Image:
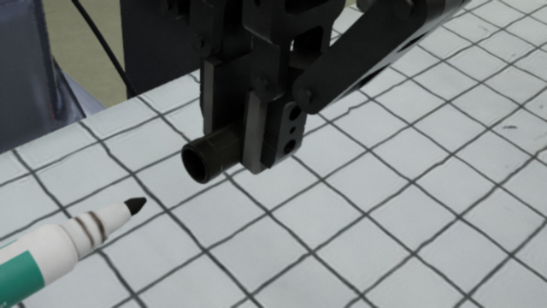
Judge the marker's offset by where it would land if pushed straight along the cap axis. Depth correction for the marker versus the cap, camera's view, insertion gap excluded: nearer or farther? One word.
farther
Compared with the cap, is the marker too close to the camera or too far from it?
Too close
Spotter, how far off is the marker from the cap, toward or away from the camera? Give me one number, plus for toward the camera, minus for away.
+7 mm
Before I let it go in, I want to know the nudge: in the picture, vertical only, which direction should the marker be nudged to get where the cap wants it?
Up
